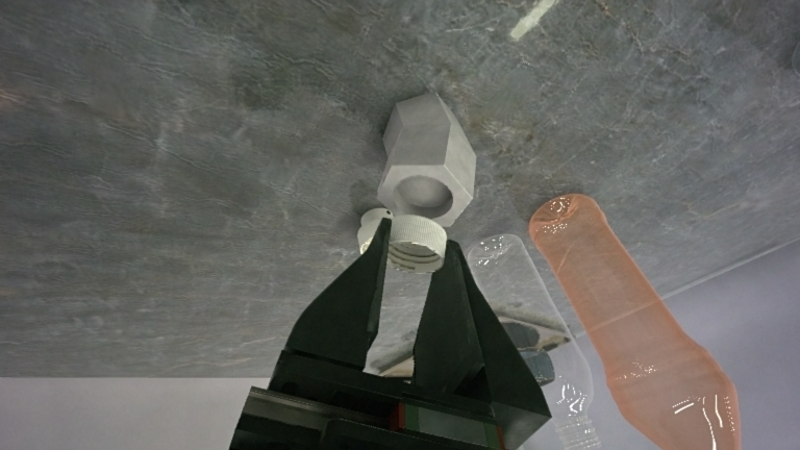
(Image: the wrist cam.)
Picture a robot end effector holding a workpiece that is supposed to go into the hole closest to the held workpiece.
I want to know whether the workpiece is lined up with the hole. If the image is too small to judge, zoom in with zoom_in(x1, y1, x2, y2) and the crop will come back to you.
zoom_in(360, 150, 510, 300)
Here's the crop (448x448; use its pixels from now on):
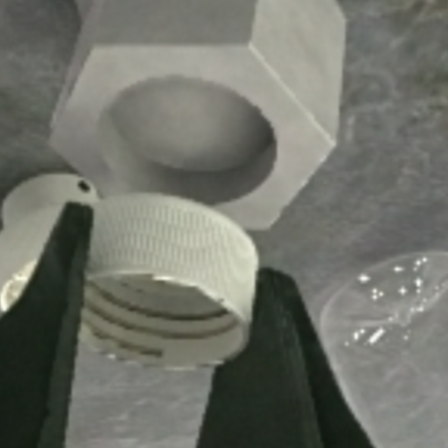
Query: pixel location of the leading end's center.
[163, 243]
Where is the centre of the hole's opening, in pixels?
[185, 145]
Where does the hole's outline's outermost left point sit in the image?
[96, 126]
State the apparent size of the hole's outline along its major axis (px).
183 px
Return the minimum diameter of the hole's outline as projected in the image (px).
127 px
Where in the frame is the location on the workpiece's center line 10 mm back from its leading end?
[153, 299]
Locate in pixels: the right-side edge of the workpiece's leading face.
[256, 261]
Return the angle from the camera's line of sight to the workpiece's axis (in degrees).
59 degrees
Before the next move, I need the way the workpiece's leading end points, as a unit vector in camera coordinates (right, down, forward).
[0.18, -0.83, 0.53]
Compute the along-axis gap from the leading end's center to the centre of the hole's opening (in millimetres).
22 mm
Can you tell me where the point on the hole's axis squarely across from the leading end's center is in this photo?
[164, 243]
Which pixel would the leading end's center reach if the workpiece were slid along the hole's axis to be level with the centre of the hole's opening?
[184, 144]
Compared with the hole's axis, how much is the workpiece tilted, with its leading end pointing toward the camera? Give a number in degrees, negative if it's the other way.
7
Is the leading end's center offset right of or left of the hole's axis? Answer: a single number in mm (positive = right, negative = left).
0
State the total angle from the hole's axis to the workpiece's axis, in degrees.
7 degrees
